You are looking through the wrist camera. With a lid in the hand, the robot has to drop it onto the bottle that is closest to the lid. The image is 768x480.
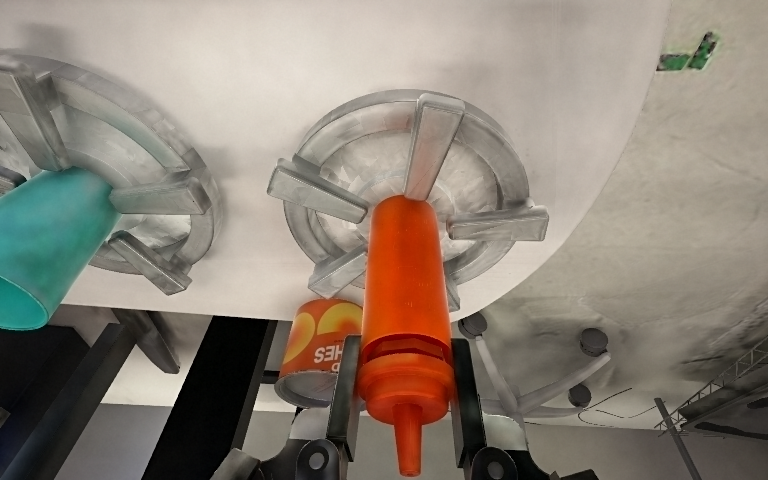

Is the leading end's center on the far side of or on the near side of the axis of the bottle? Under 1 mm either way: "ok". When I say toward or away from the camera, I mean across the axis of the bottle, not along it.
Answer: ok
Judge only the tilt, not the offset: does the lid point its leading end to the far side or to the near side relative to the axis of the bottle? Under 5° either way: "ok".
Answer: ok
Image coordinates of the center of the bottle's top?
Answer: (406, 368)
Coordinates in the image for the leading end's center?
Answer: (406, 376)
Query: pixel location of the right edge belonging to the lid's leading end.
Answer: (455, 377)
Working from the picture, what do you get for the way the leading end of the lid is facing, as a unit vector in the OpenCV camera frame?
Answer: [0.04, -0.69, 0.72]
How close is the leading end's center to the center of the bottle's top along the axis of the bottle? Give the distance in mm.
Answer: 3.1 mm
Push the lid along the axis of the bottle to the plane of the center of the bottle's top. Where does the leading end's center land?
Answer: (406, 368)
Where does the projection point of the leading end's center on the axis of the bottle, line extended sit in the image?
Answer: (406, 376)
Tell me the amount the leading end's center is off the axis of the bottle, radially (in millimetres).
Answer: 0.3 mm
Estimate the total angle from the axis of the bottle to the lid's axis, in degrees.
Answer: 1°
